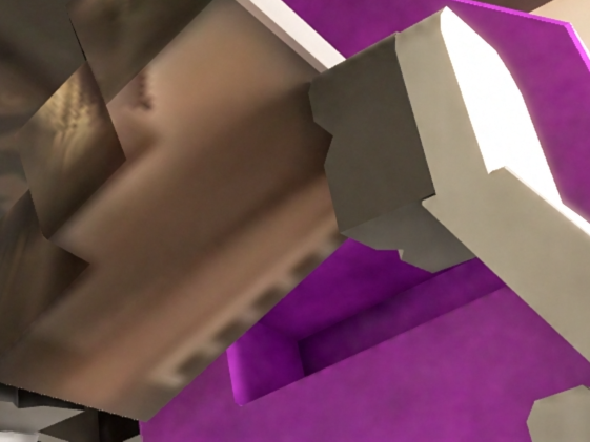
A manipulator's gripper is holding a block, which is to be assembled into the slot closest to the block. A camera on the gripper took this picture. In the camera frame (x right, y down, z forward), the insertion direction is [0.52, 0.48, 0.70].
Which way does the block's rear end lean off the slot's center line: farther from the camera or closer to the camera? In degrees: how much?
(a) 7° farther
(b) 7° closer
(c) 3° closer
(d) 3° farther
d
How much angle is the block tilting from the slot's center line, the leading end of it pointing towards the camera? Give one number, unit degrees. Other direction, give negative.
3
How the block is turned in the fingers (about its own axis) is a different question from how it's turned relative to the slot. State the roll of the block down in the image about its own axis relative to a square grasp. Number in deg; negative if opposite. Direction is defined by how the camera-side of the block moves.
-21
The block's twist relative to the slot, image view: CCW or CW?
CCW
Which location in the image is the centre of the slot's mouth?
(365, 287)
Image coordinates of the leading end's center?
(261, 251)
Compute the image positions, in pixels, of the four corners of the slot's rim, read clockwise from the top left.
(218, 303), (498, 164), (543, 269), (235, 408)
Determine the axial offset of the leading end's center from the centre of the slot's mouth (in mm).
26 mm
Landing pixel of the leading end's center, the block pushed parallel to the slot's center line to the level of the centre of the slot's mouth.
(358, 308)
